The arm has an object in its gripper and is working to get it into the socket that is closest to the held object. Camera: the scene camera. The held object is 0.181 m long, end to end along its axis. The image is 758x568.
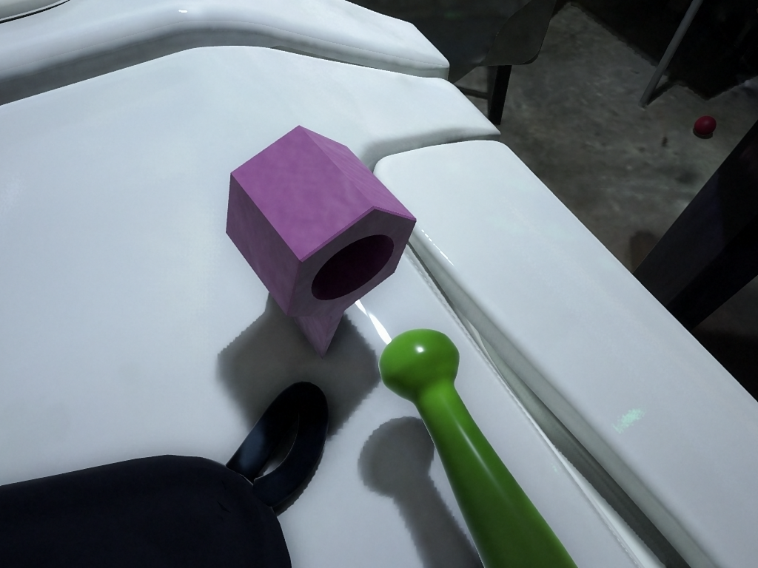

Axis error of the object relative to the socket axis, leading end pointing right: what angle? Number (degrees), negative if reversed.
+14

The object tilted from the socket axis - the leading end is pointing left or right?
right

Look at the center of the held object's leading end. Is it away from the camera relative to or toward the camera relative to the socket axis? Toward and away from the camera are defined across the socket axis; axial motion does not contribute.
away

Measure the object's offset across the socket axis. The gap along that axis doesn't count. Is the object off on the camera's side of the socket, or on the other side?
the other side

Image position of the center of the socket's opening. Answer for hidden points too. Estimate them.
(354, 268)

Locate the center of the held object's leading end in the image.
(405, 332)

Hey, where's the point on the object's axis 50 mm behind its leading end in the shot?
(500, 536)

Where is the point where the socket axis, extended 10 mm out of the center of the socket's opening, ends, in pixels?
(378, 297)

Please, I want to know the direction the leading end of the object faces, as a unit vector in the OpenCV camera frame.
[-0.38, -0.82, 0.43]

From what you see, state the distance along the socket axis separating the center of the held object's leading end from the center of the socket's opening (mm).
16.7 mm

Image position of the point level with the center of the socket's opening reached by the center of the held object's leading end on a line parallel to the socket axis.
(366, 286)
